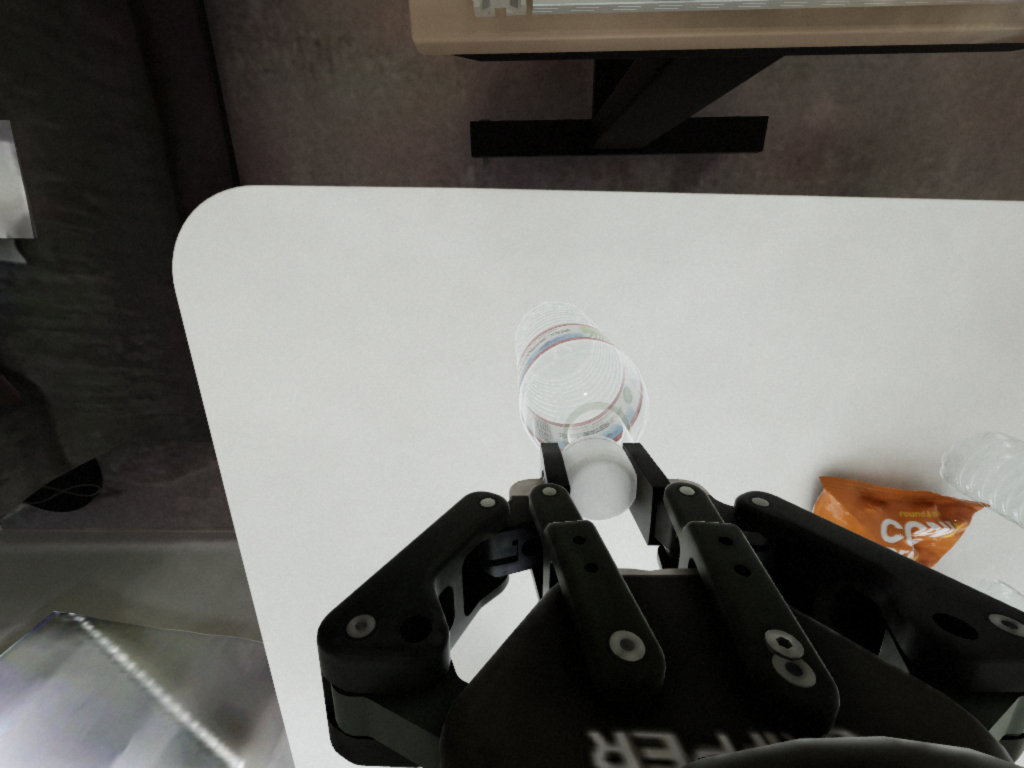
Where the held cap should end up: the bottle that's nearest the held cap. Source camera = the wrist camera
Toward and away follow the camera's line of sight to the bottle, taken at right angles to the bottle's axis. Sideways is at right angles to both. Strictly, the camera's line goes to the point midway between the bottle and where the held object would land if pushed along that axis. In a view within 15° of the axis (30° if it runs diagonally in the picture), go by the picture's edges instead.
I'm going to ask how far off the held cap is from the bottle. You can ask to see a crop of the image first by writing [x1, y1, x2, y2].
[510, 330, 680, 500]
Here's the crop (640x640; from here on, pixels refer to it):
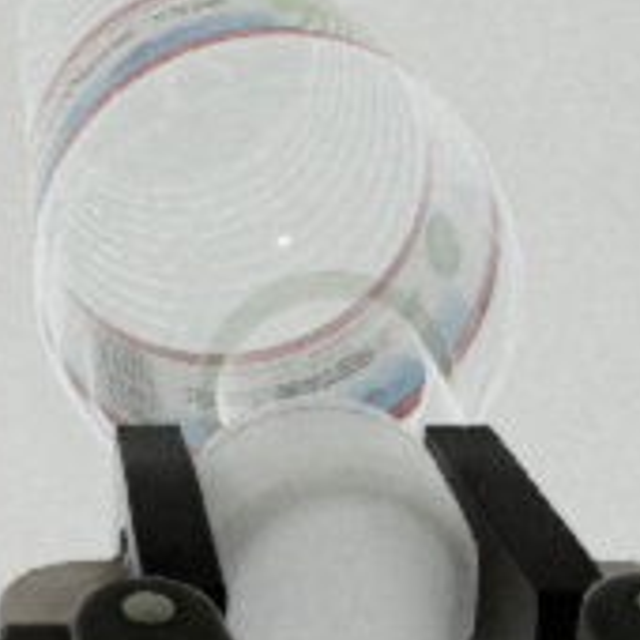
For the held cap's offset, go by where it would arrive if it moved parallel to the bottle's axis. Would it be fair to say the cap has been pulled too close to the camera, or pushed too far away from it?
pushed
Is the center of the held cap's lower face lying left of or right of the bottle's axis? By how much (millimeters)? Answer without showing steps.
6.9 mm left
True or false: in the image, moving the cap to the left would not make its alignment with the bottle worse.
False
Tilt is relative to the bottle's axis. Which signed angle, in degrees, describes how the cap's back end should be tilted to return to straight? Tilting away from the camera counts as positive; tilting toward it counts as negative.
+3°
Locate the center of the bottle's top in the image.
(326, 396)
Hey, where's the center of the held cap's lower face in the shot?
(308, 522)
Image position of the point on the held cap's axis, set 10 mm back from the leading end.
(326, 572)
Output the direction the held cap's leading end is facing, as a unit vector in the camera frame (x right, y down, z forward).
[0.00, -0.29, 0.96]
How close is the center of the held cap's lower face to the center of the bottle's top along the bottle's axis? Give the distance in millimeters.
18.6 mm
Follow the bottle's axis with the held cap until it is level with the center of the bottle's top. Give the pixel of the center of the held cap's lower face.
(277, 437)
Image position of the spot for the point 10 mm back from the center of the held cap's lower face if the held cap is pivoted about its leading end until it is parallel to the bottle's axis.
(327, 577)
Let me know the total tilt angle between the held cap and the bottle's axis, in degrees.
3
